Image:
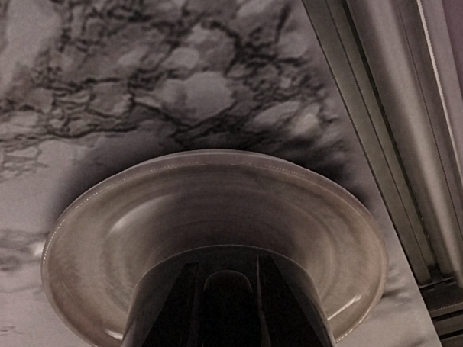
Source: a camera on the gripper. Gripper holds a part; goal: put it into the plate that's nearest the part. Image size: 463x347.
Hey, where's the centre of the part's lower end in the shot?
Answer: (224, 296)
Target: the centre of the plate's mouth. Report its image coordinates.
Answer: (215, 295)
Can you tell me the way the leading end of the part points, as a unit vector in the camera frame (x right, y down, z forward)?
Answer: [-0.02, -0.56, 0.83]
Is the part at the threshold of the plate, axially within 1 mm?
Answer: no
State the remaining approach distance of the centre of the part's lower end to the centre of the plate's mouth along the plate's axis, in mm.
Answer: 9.6 mm
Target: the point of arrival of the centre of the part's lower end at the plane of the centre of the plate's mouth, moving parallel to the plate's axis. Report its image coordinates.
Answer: (223, 279)
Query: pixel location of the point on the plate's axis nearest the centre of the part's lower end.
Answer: (215, 313)
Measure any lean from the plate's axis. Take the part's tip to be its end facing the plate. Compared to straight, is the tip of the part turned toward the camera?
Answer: Yes
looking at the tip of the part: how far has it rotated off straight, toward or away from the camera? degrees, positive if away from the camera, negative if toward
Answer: -4°
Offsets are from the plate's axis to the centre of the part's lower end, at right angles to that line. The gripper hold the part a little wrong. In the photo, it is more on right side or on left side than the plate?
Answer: Right side
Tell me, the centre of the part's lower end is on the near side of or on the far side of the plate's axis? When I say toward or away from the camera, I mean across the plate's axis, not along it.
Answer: near side
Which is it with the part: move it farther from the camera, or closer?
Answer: Move it farther from the camera, 13.9 mm.
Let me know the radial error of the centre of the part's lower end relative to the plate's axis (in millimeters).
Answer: 14.7 mm
